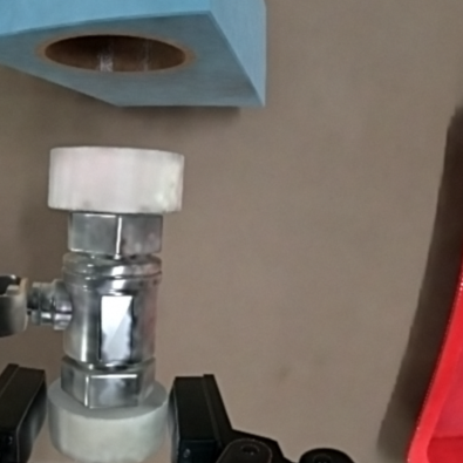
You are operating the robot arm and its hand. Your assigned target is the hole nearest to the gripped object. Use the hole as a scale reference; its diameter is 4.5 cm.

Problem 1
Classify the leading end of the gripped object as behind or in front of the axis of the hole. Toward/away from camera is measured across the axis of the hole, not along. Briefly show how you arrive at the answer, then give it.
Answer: Leading end at [117, 152], hole at [115, 55]
Gap along the axis ≈ 31.0 mm
Pushed straight in, it lands at [121, 60]
Its miss has a component of 4.9 px away from the viewer
Scale that way ≈ 0.77 px/mm
Offset = 4.9 / 0.77 = 6.4 mm
Answer: Behind
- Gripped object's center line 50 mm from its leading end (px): [110, 302]
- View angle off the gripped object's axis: 86 degrees
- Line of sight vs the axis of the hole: 75 degrees
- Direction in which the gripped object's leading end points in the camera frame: [0.05, -0.99, -0.14]
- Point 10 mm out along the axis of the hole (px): [113, 85]
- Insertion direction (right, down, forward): [0.04, -0.99, -0.16]
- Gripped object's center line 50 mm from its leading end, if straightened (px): [112, 301]
